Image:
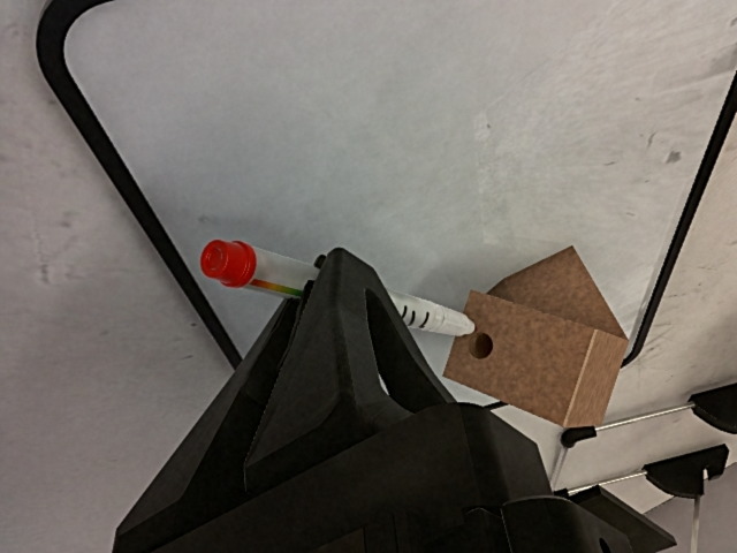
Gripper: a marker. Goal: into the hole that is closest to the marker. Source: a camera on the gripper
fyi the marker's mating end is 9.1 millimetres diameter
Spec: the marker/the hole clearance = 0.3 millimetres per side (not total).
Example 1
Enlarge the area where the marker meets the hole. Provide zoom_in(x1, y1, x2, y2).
zoom_in(400, 290, 520, 410)
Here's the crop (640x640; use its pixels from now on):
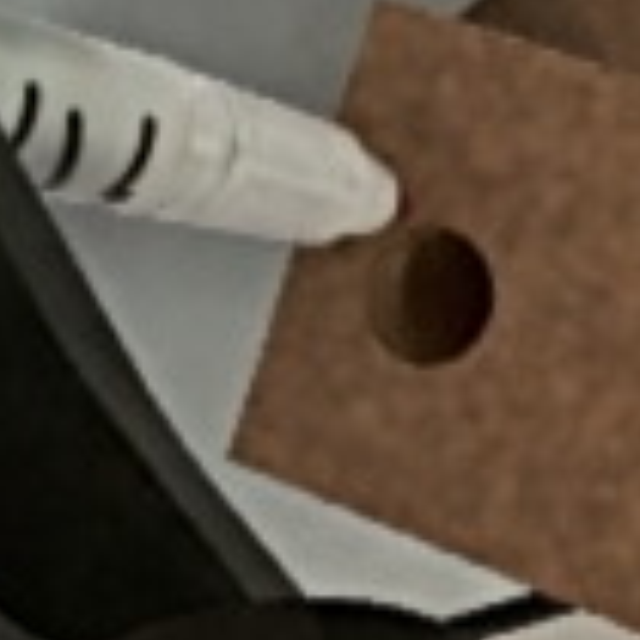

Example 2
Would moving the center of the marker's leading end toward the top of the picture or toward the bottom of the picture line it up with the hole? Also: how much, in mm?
5.5 mm down

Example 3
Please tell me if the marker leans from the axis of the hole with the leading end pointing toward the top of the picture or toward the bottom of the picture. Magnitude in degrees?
1 degree down

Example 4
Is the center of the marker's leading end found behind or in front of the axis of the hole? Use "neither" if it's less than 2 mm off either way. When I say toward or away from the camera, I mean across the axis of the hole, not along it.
Behind

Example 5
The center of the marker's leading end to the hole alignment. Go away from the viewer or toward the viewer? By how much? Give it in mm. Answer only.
2.7 mm toward
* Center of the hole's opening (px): (428, 295)
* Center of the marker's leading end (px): (404, 207)
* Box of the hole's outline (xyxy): [363, 224, 494, 367]
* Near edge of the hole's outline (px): (493, 310)
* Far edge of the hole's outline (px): (364, 281)
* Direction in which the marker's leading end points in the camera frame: [0.54, 0.18, 0.82]
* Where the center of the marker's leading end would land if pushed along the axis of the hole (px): (409, 208)
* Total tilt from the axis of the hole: 1 degree
